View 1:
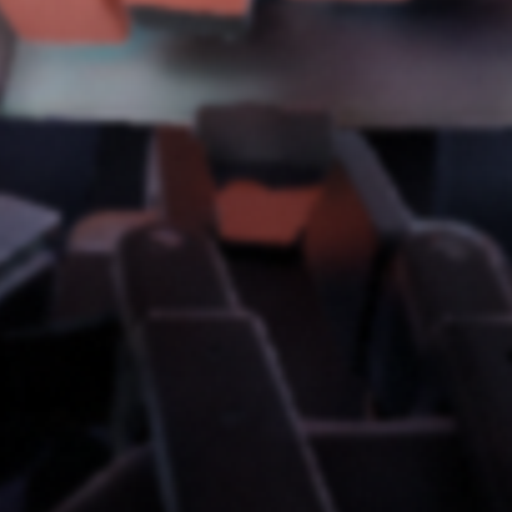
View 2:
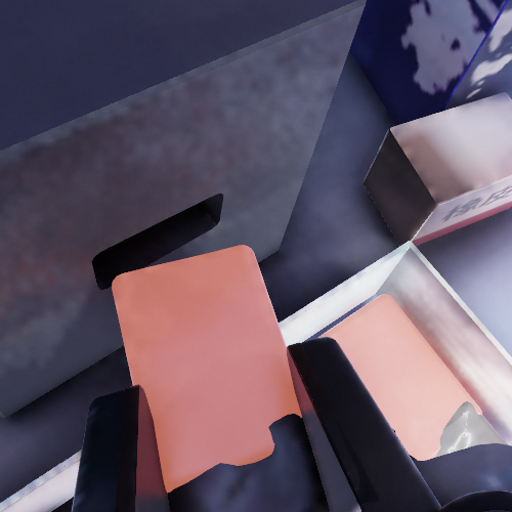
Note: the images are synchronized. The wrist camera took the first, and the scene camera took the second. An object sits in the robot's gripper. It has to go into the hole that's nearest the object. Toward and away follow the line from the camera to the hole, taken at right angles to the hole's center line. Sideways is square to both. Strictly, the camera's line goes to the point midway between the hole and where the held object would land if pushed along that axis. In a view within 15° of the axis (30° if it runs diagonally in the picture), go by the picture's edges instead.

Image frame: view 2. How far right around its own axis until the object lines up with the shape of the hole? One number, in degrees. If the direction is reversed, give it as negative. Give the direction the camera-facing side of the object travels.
7
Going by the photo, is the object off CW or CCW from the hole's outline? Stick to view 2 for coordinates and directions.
It's off 7° CCW.
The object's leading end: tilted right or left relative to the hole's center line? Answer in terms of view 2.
right
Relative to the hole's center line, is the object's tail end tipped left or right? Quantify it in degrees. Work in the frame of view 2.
left, 18 degrees
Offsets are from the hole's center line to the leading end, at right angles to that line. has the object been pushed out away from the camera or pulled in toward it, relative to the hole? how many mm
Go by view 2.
pushed out away from the camera, 0.8 mm
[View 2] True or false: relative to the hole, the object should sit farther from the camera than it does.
False
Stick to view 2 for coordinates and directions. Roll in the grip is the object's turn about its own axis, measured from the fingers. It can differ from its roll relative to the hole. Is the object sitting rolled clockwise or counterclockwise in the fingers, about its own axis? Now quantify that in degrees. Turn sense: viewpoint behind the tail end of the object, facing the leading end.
0 degrees
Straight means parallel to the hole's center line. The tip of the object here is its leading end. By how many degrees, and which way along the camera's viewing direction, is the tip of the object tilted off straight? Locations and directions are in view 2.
11° away from the camera
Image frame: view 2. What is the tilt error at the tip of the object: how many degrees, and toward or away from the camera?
11° away from the camera
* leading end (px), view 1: (233, 212)
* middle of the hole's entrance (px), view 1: (241, 230)
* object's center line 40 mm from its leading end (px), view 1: (264, 140)
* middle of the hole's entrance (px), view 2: (161, 239)
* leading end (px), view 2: (185, 271)
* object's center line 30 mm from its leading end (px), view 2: (235, 450)
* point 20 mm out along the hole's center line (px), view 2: (232, 335)
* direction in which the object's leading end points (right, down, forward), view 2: [-0.33, -0.83, 0.45]
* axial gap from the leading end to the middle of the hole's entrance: 6.5 mm
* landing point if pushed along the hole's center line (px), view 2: (163, 241)
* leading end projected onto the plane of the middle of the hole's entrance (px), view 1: (240, 226)
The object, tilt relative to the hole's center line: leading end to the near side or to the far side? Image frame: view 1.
far side
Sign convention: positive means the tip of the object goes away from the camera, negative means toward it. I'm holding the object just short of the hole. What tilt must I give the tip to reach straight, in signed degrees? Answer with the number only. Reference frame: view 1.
-16
